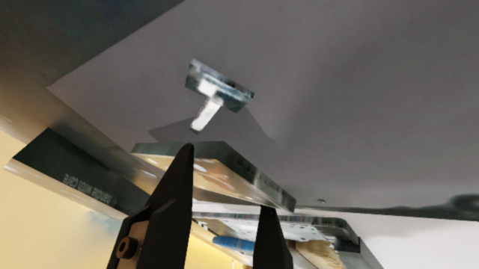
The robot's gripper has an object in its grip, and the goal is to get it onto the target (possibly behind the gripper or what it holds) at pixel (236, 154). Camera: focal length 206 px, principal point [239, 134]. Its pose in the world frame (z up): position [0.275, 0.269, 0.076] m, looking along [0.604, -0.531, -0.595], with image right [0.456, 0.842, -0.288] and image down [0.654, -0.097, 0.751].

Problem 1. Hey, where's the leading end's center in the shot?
[208, 168]

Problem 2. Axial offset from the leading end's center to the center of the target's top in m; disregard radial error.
0.017 m

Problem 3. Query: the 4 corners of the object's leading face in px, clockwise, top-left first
[129, 139], [224, 141], [296, 200], [201, 179]

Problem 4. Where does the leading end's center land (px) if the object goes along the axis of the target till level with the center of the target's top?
[217, 147]

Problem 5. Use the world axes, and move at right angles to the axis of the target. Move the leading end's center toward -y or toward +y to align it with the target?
+y

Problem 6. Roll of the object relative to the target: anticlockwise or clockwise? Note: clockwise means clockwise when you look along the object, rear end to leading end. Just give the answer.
Anticlockwise

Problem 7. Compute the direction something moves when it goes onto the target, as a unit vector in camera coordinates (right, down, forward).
[0.29, -0.75, 0.59]

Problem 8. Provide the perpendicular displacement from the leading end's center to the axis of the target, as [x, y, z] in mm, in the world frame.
[8.5, 10.9, 0.0]

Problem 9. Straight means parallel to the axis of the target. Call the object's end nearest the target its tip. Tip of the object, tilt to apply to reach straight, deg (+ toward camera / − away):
-13.2°

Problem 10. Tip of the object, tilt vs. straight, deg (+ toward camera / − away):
13.2°

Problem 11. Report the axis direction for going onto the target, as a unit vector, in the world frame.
[0.00, 0.00, -1.00]

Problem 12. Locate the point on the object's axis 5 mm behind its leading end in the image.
[204, 175]

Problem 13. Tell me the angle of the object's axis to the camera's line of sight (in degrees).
78.5

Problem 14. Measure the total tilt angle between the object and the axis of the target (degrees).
13.2
